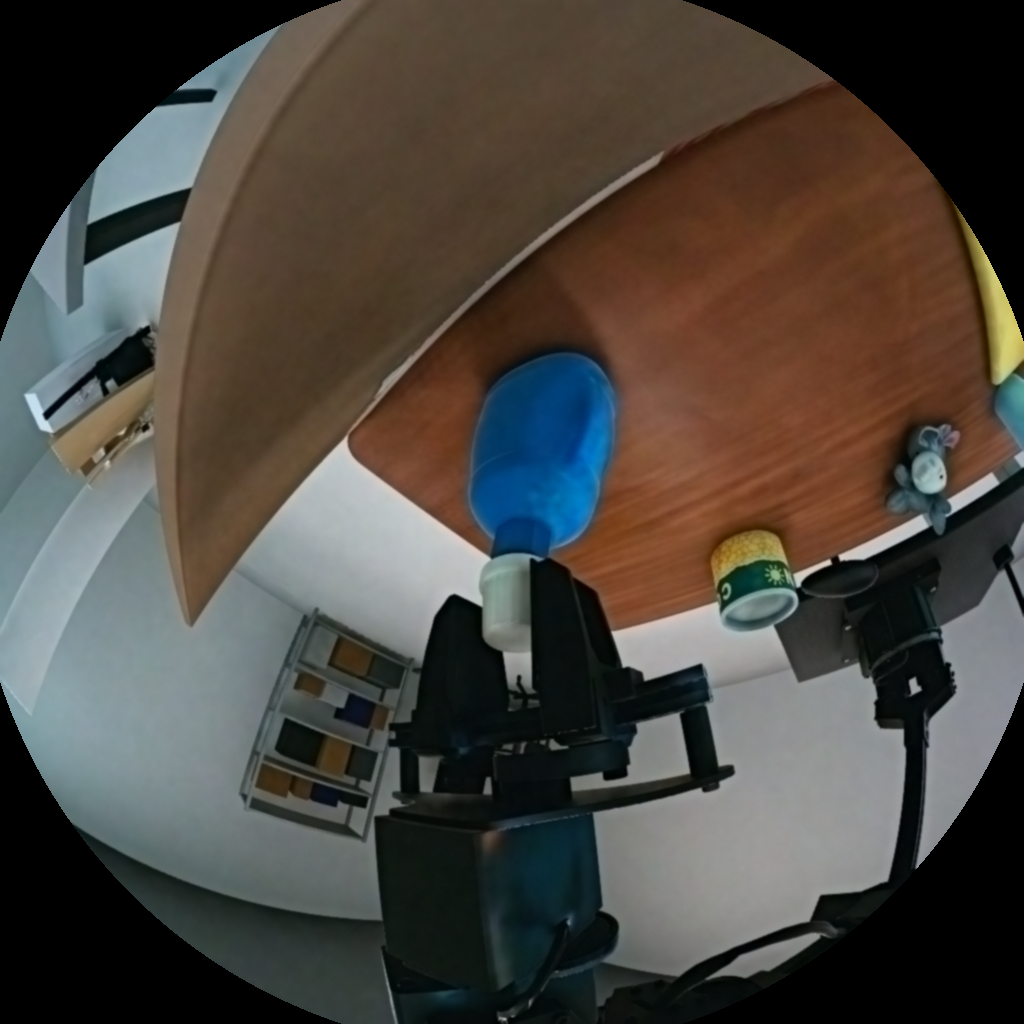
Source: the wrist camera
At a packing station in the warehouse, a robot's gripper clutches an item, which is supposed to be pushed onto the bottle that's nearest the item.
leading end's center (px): [518, 576]
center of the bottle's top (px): [519, 565]
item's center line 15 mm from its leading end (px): [517, 615]
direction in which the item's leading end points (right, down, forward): [0.03, -0.68, 0.73]
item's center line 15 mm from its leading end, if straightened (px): [511, 616]
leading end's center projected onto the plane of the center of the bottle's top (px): [520, 566]
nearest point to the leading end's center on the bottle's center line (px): [517, 576]
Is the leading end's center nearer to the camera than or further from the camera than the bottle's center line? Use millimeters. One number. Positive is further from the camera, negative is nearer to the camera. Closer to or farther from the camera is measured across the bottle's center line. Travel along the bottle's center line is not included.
0.2
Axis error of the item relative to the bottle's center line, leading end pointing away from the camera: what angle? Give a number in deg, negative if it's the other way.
6
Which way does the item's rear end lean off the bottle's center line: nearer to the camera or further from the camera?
nearer
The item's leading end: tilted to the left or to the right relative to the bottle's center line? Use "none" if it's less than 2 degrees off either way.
left
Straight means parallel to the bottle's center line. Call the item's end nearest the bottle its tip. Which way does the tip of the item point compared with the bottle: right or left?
Left
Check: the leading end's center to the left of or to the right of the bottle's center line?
right
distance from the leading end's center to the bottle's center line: 0.6 mm
